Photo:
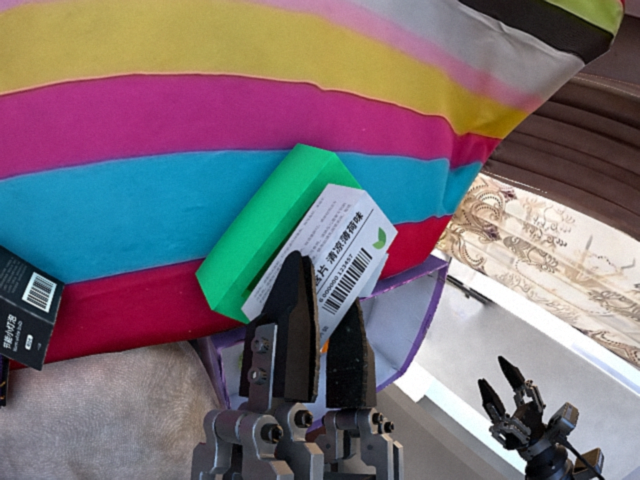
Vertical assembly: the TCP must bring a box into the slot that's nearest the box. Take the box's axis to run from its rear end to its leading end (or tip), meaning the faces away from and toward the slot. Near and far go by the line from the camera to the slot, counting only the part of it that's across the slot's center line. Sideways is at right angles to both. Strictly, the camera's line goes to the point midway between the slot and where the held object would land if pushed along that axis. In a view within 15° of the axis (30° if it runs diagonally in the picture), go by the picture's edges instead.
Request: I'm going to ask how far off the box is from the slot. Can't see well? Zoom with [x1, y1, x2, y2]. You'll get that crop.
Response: [160, 120, 400, 360]
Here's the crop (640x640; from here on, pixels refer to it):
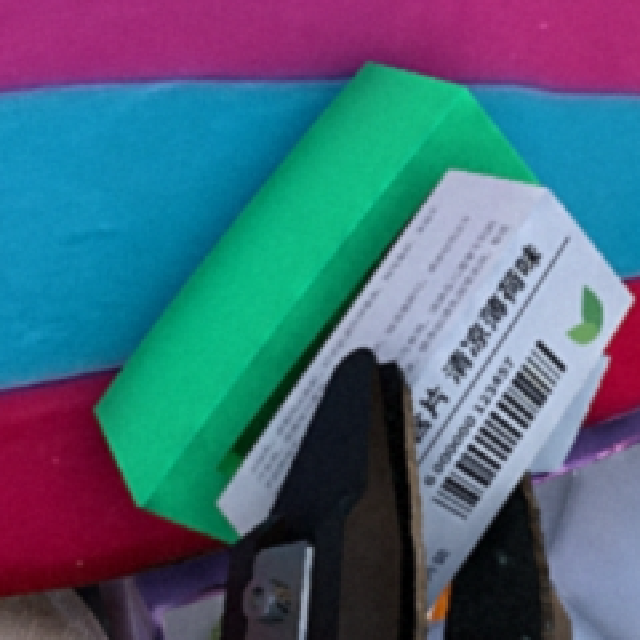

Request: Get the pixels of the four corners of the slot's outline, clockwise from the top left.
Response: (443, 174), (524, 264), (324, 520), (213, 469)

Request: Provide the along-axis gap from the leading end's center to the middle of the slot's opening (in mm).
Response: 14.6 mm

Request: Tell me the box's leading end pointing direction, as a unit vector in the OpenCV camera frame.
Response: [-0.58, -0.27, 0.77]

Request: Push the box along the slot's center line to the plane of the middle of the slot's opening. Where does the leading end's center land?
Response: (352, 343)

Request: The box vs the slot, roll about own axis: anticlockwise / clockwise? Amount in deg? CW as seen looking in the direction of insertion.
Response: Clockwise, 0.8 degrees

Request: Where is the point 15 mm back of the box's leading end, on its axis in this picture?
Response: (437, 404)

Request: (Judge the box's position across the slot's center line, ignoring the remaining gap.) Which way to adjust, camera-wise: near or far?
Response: Far.

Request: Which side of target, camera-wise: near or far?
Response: Near.

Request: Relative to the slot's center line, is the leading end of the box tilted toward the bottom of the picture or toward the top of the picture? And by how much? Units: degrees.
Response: Down, 6.1 degrees

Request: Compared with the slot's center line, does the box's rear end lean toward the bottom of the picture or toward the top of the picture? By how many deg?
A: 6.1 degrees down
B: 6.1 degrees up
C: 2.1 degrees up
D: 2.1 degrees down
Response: B

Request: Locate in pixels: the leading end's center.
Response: (390, 376)

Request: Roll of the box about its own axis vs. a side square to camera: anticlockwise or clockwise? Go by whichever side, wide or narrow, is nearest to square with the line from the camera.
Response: Clockwise

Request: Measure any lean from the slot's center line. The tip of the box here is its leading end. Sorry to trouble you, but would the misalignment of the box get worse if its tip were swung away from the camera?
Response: Yes

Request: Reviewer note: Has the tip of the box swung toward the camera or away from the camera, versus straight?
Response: The tip has swung 5.5° away from the camera.

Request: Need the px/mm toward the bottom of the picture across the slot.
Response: 4.8
